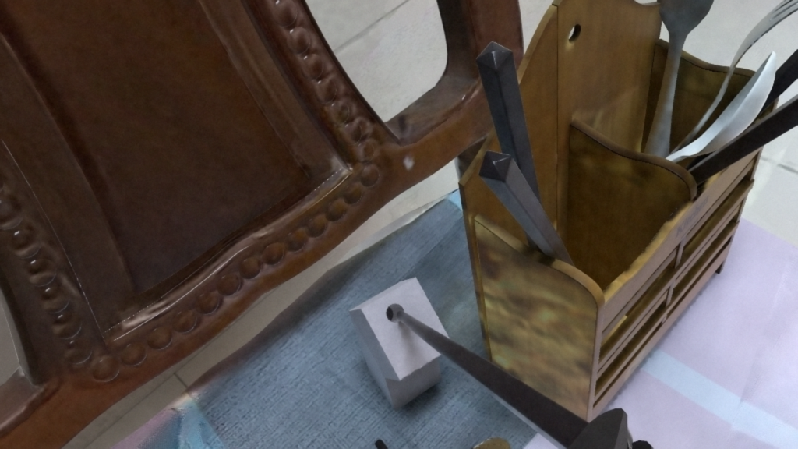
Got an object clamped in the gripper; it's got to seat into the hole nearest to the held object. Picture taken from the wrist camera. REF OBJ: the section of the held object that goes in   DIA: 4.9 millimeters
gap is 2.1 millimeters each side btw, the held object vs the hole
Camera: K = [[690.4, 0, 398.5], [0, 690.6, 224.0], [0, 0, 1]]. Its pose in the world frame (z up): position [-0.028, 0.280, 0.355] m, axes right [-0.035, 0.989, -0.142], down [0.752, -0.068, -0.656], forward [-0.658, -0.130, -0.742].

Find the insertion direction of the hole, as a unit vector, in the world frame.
[-0.50, -0.39, -0.77]
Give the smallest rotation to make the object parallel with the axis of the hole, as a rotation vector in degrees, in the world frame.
[-3, -8, 6]
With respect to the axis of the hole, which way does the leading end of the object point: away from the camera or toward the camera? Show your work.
Leading end at [400, 315]
50 mm back along its center line: [421, 330]
If it were straight, that would be at [432, 311]
The difference has a component of 11.9 px toward the camera
At about 2.31 px/mm, that's 11.9 / 2.31 = 5.2 mm
Its tail end leans asin(5.2 / 50) = 6° that way, so its leading end points away from the camera
=> Away
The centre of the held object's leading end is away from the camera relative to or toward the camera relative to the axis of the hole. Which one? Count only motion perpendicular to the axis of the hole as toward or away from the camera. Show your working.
Leading end at [400, 315], hole at [395, 313]
Gap along the axis ≈ 0.9 mm
Pushed straight in, it lands at [400, 315]
Its miss has a component of 4.7 px away from the camera
Scale that way ≈ 1.99 px/mm
Offset = 4.7 / 1.99 = 2.4 mm
=> Away
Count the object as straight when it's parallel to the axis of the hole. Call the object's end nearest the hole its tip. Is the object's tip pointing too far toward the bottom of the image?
No
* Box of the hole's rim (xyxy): [386, 303, 404, 322]
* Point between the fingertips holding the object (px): [625, 420]
